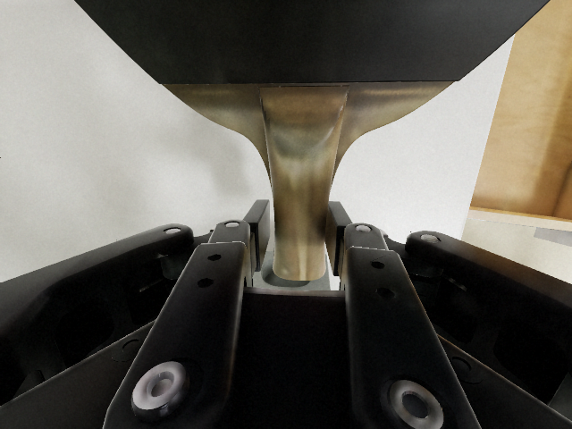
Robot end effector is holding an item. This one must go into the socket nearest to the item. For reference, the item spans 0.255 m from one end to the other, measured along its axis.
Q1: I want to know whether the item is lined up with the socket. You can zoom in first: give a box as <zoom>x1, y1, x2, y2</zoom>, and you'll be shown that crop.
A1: <zoom>150, 20, 490, 360</zoom>
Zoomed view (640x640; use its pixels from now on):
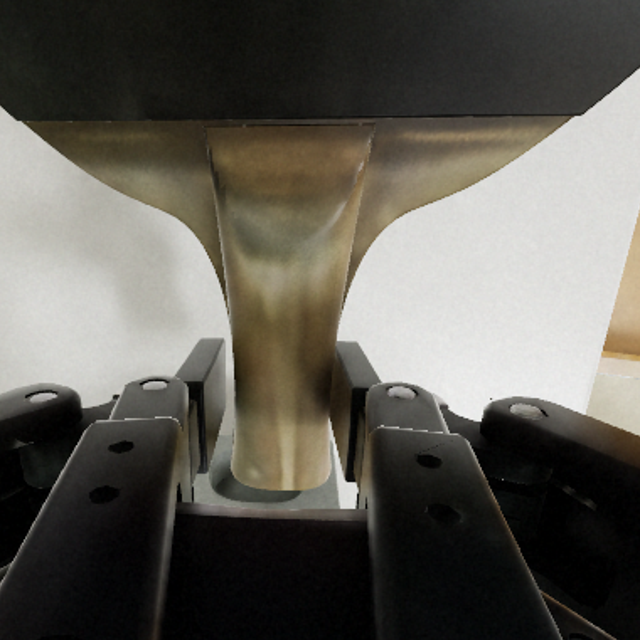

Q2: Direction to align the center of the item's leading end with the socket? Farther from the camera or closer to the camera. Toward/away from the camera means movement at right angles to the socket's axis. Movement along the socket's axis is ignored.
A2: farther

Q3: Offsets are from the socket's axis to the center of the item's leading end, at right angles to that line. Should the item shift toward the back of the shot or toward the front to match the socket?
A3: Toward the back

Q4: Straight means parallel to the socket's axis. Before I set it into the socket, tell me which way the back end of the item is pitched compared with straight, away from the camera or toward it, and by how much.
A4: Toward the camera by 4°

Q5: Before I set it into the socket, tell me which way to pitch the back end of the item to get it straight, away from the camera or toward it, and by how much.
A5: Away from the camera by 4°

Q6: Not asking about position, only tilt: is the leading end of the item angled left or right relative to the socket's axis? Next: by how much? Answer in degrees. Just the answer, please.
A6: right, 1 degree

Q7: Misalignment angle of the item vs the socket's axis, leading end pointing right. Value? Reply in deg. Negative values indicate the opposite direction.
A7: 1
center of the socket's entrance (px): [257, 473]
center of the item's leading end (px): [280, 465]
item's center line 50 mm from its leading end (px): [283, 347]
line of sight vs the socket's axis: 38 degrees
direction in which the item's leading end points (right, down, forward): [0.02, 0.75, 0.66]
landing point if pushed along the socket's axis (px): [277, 511]
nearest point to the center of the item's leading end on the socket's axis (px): [258, 428]
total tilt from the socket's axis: 4 degrees
